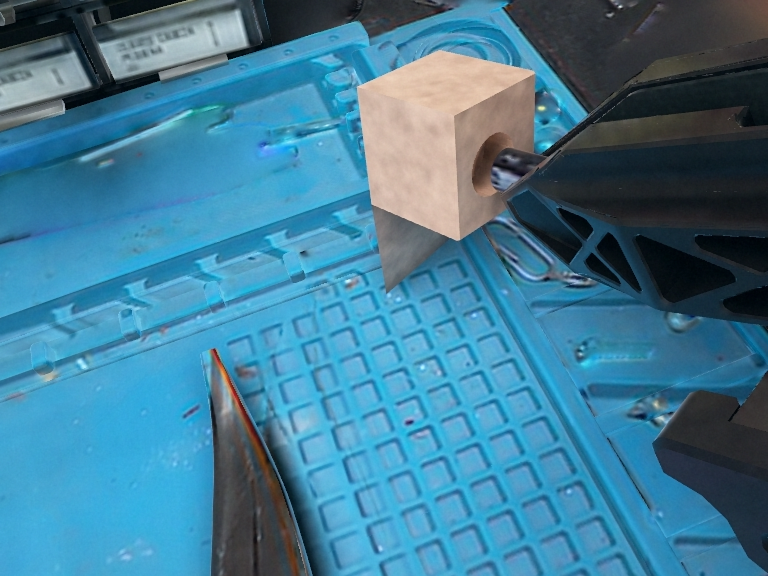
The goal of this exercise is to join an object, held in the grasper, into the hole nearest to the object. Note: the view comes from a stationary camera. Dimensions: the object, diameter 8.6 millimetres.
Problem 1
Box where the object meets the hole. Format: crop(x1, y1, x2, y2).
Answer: crop(440, 110, 560, 230)
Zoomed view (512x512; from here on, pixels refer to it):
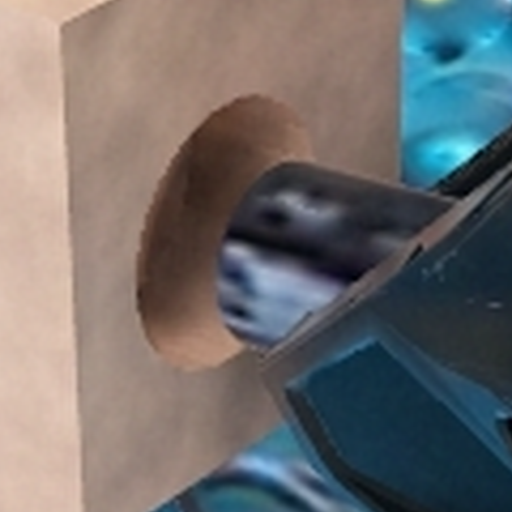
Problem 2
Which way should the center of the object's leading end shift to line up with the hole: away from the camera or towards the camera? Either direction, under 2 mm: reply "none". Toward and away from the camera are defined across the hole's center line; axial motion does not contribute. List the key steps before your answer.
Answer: Leading end at (278, 254), hole at (227, 234)
Gap along the axis ≈ 3.0 mm
Pushed straight in, it lands at (225, 237)
Its miss has a component of 1.1 px towards the camera
Scale that way ≈ 12.42 px/mm
Offset = 1.1 / 12.42 = 0.1 mm
So: none
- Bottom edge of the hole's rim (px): (180, 370)
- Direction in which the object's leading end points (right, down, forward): [-0.67, -0.33, 0.66]
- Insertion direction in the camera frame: [-0.70, -0.36, 0.62]
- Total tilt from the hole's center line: 3°
